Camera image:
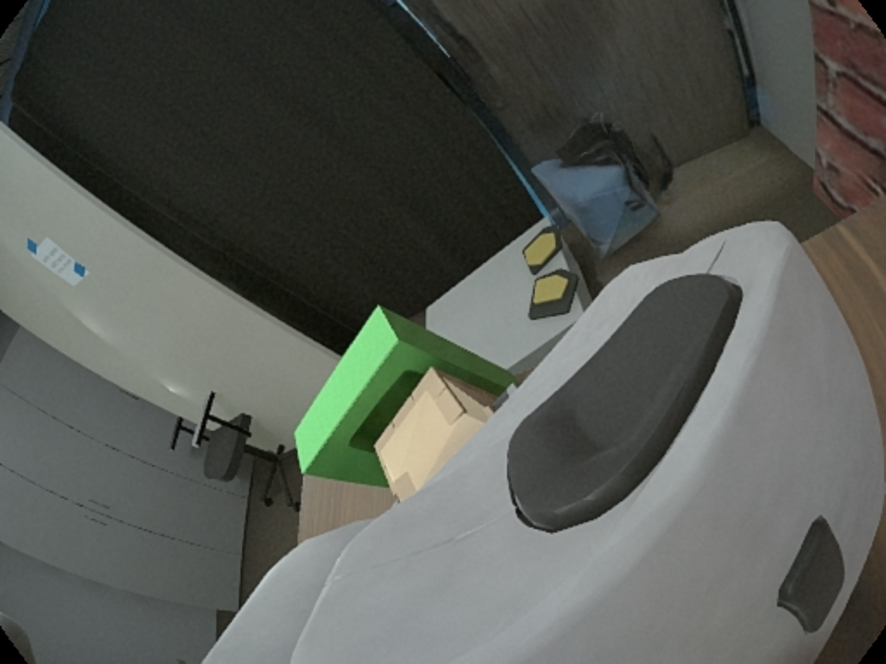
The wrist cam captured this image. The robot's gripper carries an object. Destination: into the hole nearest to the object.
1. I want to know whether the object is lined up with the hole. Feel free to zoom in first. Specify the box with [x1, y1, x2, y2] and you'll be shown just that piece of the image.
[290, 190, 610, 510]
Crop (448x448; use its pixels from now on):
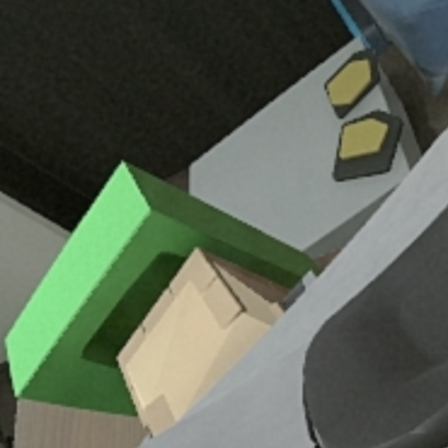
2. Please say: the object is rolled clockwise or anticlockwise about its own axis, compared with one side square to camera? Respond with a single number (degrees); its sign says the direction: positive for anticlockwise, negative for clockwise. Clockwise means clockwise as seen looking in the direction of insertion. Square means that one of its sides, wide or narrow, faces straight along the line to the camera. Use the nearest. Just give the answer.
+29
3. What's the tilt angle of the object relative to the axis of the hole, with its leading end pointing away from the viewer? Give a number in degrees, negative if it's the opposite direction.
+6
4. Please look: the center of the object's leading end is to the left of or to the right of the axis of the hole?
right
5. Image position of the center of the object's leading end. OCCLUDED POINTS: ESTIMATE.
(209,324)
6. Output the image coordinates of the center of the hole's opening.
(174,325)
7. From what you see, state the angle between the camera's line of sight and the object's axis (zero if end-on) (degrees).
47°
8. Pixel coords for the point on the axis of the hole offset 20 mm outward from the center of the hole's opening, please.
(193,361)
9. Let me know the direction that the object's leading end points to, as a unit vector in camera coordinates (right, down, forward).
[-0.38, -0.44, 0.81]
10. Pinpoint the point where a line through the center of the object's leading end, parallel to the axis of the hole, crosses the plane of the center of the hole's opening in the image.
(201,311)
